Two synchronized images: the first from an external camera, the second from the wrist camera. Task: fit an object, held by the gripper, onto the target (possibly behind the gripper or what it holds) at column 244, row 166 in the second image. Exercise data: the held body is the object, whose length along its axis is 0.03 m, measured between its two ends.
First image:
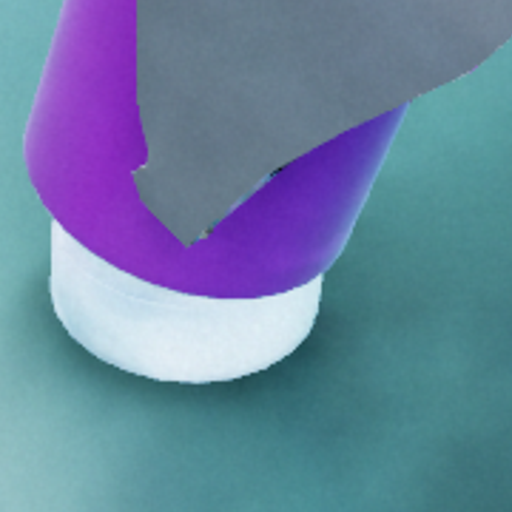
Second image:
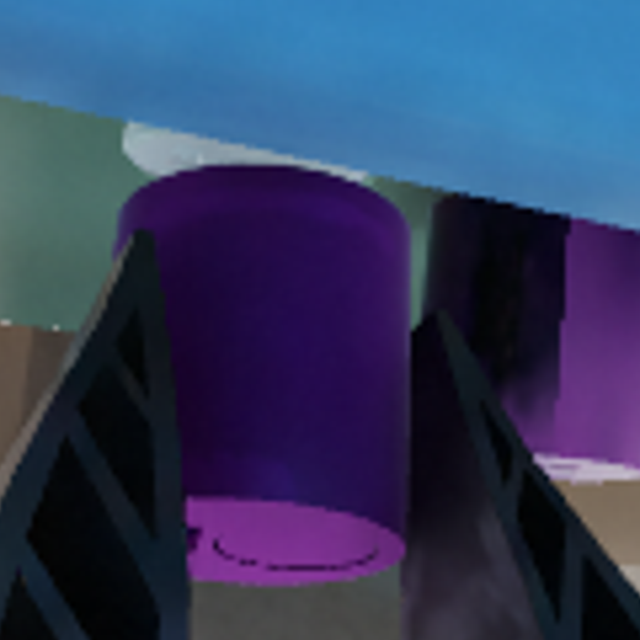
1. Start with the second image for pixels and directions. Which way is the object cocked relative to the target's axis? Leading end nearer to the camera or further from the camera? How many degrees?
13 degrees further

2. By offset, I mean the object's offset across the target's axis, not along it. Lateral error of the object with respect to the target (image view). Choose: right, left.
Right

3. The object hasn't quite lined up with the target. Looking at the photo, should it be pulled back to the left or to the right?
It should be pulled back to the left.

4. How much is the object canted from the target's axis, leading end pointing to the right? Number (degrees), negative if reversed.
-2

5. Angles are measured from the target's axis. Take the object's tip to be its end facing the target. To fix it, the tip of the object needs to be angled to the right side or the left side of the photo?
It needs to be angled to the right side.
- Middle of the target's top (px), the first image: [190, 218]
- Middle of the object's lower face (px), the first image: [188, 176]
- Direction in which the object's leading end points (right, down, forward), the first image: [-0.28, 0.78, 0.56]
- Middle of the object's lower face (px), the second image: [264, 231]
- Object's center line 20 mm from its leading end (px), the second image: [252, 435]
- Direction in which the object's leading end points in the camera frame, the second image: [0.02, -0.88, 0.48]
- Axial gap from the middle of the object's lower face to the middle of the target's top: 6.0 mm
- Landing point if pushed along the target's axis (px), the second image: [270, 169]
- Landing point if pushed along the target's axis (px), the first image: [183, 235]

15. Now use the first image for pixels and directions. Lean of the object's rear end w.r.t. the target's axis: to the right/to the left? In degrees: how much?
13 degrees right

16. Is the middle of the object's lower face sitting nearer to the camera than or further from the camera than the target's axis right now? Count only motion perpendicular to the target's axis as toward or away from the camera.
Nearer

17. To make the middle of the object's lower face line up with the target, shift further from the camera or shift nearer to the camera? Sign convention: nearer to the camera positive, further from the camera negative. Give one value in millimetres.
-2.4

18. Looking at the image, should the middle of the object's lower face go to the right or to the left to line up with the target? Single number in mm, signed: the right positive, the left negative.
0.4
